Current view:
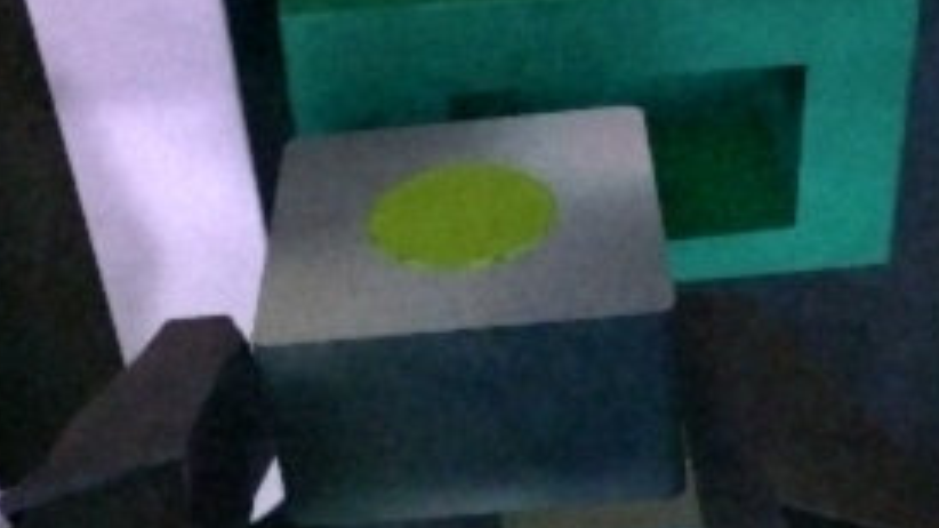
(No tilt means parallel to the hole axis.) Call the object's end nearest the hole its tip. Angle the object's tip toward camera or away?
toward
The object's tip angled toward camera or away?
away
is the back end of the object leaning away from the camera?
no
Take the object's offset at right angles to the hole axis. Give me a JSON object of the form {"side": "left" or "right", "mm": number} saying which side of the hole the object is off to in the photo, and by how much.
{"side": "left", "mm": 17.4}
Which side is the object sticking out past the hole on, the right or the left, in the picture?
left
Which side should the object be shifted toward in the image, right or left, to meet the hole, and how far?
Right, 17.4 mm
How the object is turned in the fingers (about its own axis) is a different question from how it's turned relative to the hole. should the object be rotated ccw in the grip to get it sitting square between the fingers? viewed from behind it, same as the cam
no
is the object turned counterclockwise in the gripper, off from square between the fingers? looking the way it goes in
yes
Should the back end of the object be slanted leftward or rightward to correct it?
It should be slanted rightward.
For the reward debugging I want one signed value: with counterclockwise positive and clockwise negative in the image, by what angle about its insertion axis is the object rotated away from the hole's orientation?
2.6°
